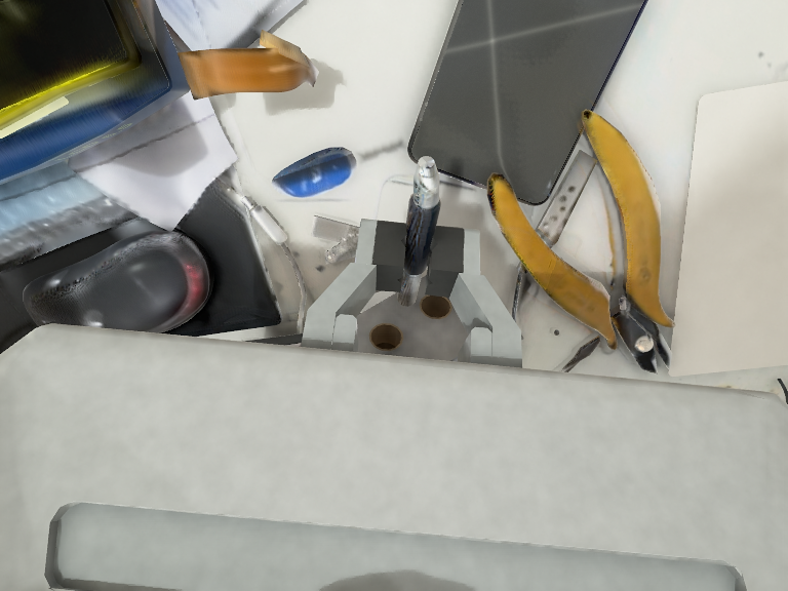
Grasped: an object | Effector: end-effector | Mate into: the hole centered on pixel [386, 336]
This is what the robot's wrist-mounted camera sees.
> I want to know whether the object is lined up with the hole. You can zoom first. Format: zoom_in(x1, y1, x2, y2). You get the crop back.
zoom_in(330, 230, 470, 370)
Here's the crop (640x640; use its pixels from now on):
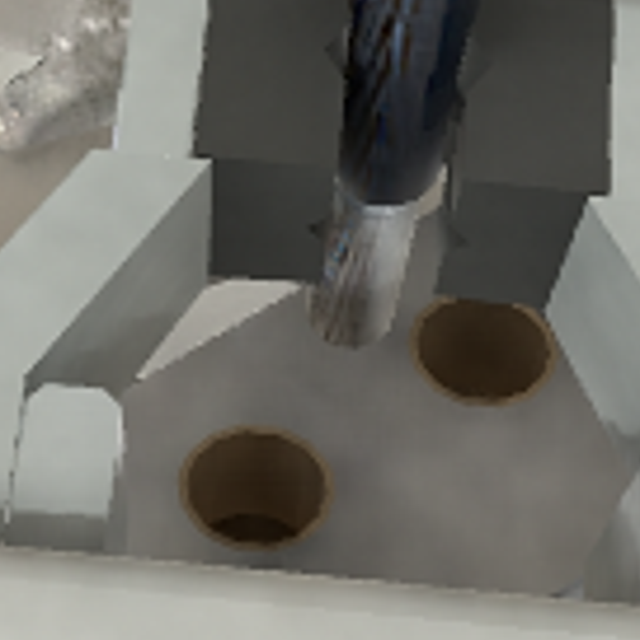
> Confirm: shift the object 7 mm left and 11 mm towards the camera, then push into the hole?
Not yet. Swing the object's back end 9 deg away from the camera, pivoting on its leading end. Then make that move, and push it straight in.
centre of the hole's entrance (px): (256, 486)
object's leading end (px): (348, 315)
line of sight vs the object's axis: 24 deg
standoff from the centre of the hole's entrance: 14 mm
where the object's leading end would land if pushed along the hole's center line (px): (338, 393)
